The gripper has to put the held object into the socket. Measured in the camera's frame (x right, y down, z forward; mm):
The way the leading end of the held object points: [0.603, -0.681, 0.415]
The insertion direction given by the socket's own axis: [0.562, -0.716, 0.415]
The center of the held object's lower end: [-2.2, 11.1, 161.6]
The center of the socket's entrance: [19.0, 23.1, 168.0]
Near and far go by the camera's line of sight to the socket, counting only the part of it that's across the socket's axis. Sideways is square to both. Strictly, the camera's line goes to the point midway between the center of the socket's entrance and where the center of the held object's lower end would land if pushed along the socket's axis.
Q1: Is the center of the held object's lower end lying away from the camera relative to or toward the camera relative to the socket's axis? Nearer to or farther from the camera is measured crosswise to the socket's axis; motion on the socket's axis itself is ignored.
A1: toward
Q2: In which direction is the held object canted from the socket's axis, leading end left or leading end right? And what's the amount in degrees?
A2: right, 3°
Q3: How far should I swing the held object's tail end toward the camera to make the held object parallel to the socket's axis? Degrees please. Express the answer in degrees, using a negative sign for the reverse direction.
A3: 0
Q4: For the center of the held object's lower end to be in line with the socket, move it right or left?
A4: right
